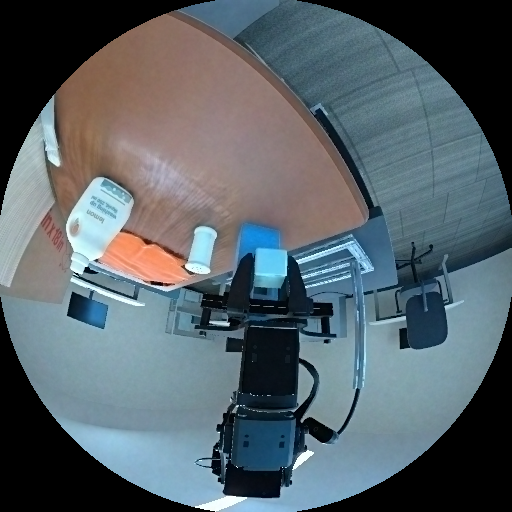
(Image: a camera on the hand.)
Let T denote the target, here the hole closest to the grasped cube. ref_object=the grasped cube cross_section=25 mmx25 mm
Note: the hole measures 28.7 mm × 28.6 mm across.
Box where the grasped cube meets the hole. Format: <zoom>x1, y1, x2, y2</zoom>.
<zoom>200, 240, 300, 340</zoom>
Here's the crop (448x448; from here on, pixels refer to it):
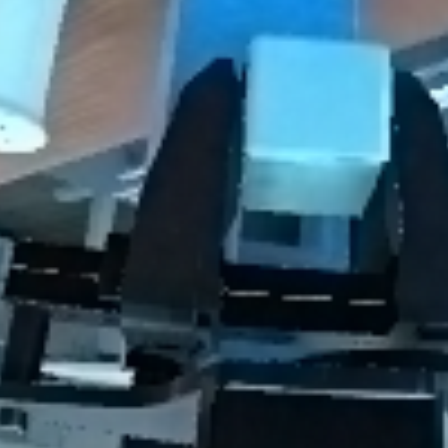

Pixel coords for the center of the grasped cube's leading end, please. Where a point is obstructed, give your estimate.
(306, 157)

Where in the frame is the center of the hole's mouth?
(260, 176)

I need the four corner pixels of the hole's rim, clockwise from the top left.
(202, 103), (326, 126), (320, 250), (187, 231)

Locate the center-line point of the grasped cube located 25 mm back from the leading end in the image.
(320, 94)

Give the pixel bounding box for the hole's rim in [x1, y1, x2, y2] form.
[187, 103, 326, 250]

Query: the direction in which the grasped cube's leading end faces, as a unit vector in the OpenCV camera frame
[-0.03, 0.52, 0.86]

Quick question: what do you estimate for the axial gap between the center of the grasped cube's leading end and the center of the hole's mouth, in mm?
17 mm

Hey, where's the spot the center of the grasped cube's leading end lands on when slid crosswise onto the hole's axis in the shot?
(283, 152)

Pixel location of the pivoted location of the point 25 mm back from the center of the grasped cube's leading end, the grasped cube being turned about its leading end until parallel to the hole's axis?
(354, 111)

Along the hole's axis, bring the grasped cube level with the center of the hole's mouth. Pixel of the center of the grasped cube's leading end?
(282, 180)

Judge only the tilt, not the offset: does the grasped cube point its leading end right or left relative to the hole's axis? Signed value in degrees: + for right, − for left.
13

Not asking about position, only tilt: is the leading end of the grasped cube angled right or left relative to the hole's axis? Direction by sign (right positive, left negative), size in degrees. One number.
13

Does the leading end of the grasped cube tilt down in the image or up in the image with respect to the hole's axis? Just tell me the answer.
Down

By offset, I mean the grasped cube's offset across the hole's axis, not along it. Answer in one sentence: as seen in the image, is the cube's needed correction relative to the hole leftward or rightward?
Its needed correction is leftward.

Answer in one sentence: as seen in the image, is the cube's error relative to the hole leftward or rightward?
Its error is rightward.

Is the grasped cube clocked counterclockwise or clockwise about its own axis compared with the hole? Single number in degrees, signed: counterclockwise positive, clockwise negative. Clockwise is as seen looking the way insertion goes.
0

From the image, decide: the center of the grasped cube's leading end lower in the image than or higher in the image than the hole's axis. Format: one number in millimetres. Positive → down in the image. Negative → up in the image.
1
